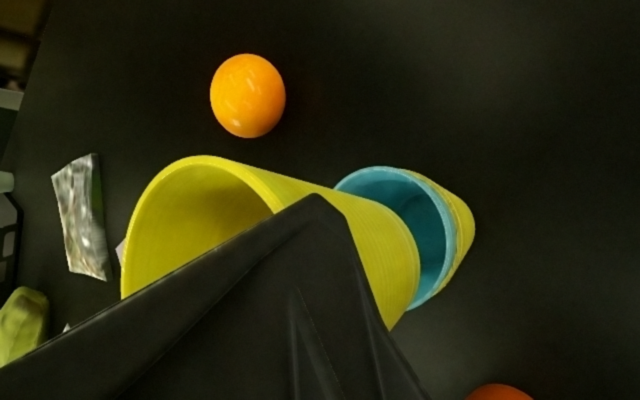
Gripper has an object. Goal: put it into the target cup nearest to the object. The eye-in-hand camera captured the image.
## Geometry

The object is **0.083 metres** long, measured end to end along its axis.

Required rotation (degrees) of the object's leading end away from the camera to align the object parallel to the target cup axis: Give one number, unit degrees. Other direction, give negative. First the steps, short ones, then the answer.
If it were straight, the object would be seen about 31° from end-on
It's seen about 31° from end-on
Its back end leans 31 - 31 = 0°
Answer: 0

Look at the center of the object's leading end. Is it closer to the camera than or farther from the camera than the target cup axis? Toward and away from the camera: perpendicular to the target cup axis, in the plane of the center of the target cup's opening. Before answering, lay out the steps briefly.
Leading end at (360, 261), target cup at (376, 239)
Gap along the axis ≈ 35.1 mm
Pushed straight in, it lands at (394, 251)
Its miss has a component of 14.1 px closer to the camera
Scale that way ≈ 1.72 px/mm
Offset = 14.1 / 1.72 = 8.2 mm
Answer: closer
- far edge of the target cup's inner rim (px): (322, 253)
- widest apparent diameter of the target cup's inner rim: 140 px
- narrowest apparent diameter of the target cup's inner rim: 123 px
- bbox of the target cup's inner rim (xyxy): [320, 171, 445, 309]
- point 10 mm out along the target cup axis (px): (367, 241)
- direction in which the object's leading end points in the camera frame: [0.59, -0.01, 0.81]
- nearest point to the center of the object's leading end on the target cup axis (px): (340, 247)
